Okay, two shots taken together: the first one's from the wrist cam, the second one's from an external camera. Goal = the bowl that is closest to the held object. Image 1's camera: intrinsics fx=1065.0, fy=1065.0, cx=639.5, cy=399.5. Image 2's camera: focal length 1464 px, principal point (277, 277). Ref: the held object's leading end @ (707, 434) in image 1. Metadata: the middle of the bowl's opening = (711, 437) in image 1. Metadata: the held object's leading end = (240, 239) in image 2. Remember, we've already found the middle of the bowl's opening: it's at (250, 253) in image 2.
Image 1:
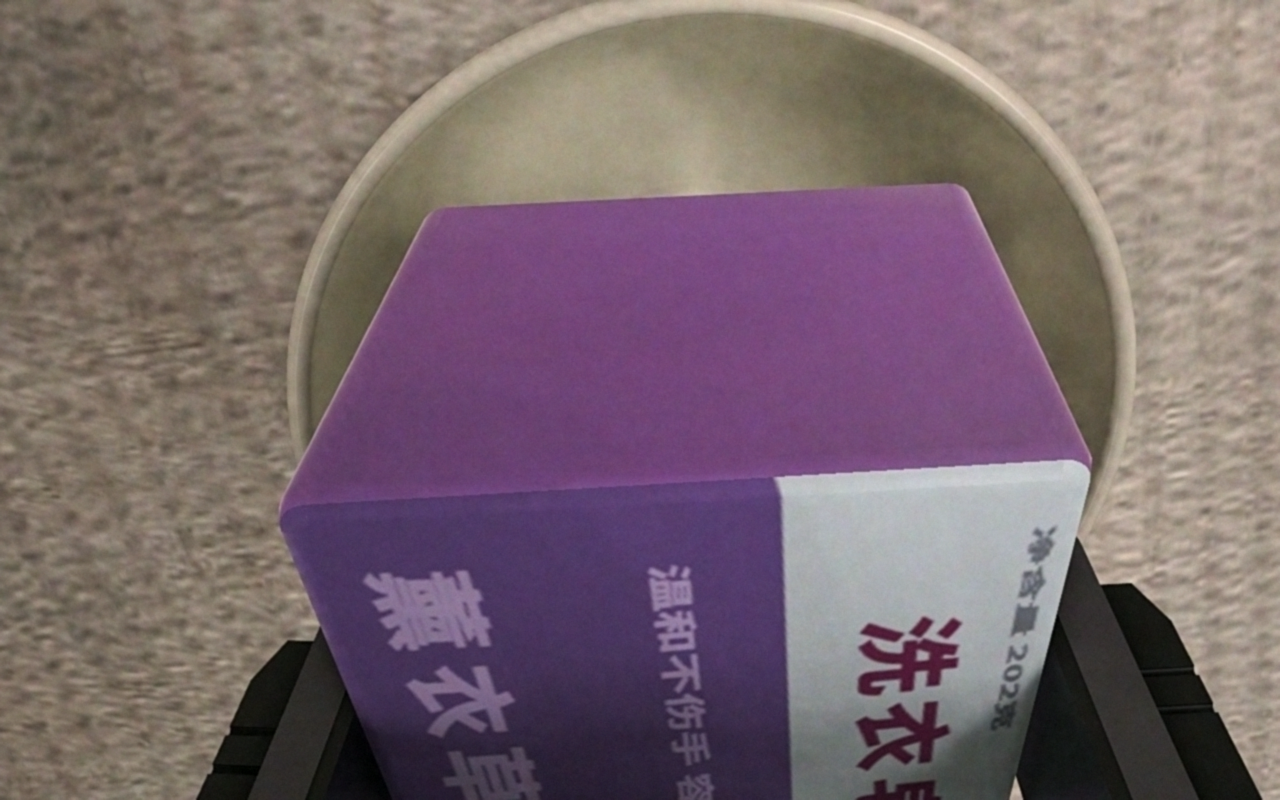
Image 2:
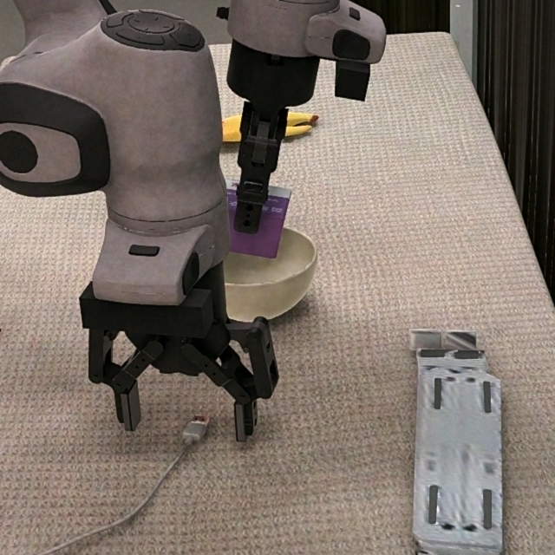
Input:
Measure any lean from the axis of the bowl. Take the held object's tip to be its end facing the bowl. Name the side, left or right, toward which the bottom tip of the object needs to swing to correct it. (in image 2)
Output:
right
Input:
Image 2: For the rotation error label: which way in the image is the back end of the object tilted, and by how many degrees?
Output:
Right, 12°
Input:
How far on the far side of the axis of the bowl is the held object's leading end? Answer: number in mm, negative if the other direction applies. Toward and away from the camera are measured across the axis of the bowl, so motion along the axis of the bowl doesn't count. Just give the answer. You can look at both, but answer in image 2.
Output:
-0.2
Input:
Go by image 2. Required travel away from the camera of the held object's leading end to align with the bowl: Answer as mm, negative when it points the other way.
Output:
0.2
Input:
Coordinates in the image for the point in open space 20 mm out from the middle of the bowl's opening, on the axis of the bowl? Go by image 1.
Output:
(721, 510)
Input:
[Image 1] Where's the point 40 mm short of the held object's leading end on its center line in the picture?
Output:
(745, 692)
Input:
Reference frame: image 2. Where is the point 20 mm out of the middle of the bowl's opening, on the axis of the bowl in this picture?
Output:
(249, 233)
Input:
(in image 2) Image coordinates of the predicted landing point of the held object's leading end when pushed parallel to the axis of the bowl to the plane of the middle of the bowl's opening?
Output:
(241, 253)
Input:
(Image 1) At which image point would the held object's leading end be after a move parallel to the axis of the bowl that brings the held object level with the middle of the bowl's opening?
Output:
(700, 386)
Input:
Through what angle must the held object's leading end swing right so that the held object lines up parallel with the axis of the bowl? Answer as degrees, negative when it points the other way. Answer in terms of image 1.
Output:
0
